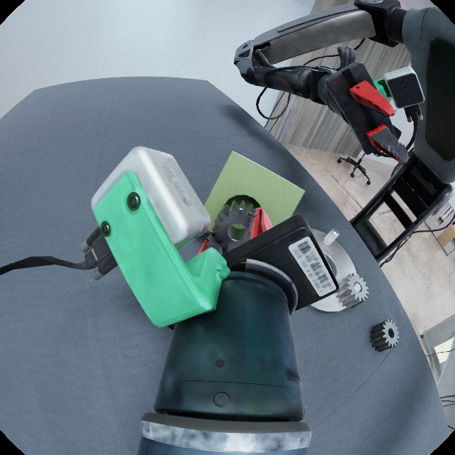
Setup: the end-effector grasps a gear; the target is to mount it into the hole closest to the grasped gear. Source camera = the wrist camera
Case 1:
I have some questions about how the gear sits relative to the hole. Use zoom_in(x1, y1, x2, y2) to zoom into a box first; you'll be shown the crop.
zoom_in(180, 170, 280, 270)
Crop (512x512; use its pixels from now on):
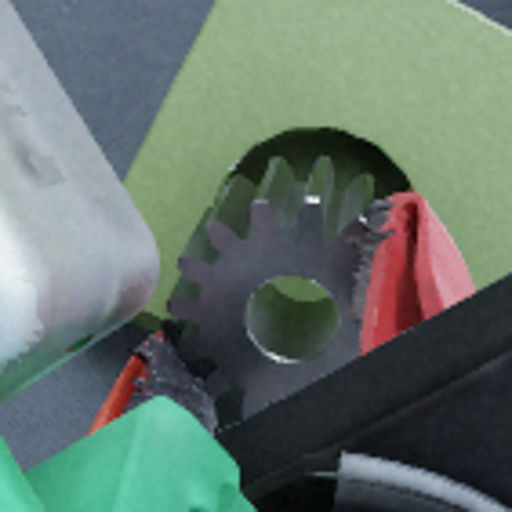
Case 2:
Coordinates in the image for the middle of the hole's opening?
(315, 234)
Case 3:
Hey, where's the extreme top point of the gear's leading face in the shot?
(305, 153)
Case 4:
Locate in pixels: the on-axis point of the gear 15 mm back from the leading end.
(298, 294)
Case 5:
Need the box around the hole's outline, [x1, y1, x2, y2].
[210, 127, 423, 339]
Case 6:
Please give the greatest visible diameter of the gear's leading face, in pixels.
226
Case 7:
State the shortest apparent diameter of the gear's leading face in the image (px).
208
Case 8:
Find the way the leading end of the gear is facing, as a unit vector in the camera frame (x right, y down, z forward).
[0.15, -0.39, 0.91]
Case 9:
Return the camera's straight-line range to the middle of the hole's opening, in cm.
21.6 cm
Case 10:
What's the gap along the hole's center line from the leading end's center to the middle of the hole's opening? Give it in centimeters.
Hard to tell from nearly end-on: about 0.50 to 2.80 cm. A look from the side would help.
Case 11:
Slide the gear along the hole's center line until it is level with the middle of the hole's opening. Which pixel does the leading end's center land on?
(310, 248)
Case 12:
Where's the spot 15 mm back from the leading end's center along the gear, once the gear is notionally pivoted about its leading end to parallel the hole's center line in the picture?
(301, 279)
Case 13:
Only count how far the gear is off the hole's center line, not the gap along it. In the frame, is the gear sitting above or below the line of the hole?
Below
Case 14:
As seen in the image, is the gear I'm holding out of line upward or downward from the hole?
downward
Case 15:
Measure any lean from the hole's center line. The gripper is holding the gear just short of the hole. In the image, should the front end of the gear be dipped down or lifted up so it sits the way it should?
down
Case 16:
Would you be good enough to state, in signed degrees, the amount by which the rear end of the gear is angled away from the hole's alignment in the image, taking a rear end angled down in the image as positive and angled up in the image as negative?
+11°
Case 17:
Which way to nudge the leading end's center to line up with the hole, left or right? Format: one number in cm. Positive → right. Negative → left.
+0.10
